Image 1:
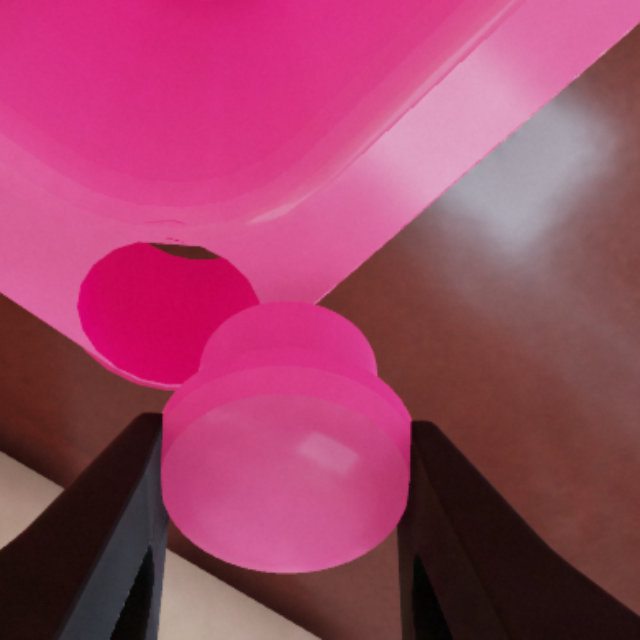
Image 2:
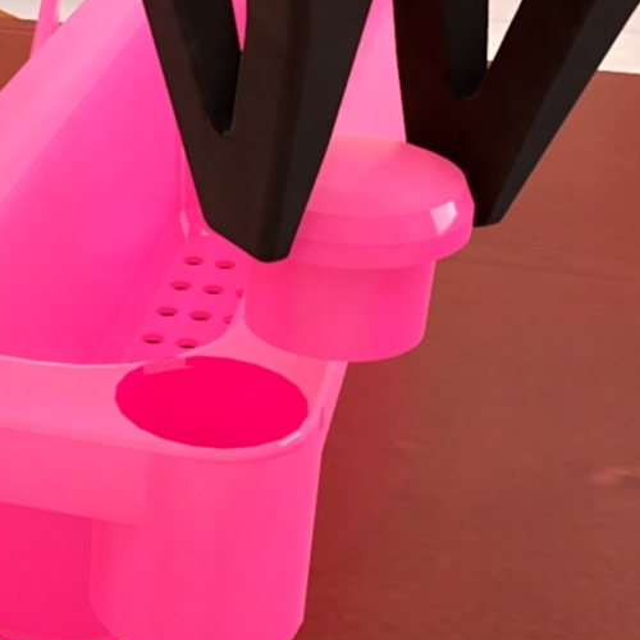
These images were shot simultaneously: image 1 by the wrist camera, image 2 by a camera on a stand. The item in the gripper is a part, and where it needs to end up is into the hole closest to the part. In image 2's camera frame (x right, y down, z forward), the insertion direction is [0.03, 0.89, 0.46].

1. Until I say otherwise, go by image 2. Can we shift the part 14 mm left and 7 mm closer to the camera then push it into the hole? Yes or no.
Yes. It's already straight, so go ahead.
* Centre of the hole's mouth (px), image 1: (169, 314)
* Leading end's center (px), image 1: (288, 373)
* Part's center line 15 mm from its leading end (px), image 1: (285, 457)
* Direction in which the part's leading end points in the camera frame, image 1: [0.02, -0.56, 0.83]
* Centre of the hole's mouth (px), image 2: (210, 401)
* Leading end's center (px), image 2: (332, 321)
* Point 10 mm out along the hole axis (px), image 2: (215, 331)
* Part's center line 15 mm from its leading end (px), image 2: (345, 211)
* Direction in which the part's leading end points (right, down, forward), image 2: [0.02, 0.89, 0.45]
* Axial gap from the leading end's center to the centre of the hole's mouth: 9 mm
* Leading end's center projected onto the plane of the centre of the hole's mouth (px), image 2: (326, 384)
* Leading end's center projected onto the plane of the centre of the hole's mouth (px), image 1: (290, 329)
